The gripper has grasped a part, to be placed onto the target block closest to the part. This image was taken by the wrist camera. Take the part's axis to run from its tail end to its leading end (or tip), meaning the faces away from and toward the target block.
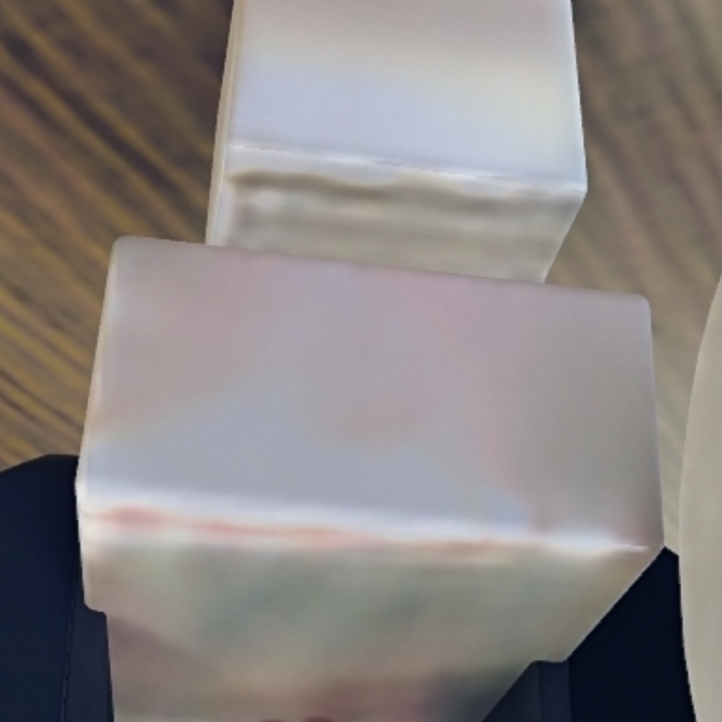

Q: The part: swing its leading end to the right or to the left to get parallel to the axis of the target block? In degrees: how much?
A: Left, 1°
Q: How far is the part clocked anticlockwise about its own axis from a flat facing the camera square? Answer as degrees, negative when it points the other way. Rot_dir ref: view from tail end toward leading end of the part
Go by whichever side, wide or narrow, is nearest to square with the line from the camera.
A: -5
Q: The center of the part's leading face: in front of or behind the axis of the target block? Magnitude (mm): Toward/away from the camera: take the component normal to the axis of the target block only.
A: In front, 7.3 mm
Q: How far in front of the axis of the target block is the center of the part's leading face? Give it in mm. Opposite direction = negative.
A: 7.3
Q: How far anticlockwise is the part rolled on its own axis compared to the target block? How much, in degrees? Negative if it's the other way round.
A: 2
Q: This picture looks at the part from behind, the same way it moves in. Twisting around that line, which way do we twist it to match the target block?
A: Clockwise.
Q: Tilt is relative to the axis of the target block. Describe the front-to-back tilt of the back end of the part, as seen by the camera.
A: Leaning away from the camera
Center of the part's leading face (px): [321, 488]
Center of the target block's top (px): [375, 277]
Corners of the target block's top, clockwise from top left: [221, 140], [592, 189], [498, 387], [192, 351]
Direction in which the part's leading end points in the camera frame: [0.06, -0.87, 0.48]
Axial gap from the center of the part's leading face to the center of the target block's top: 24.2 mm
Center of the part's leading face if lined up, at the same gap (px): [369, 536]
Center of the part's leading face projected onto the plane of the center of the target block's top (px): [332, 221]
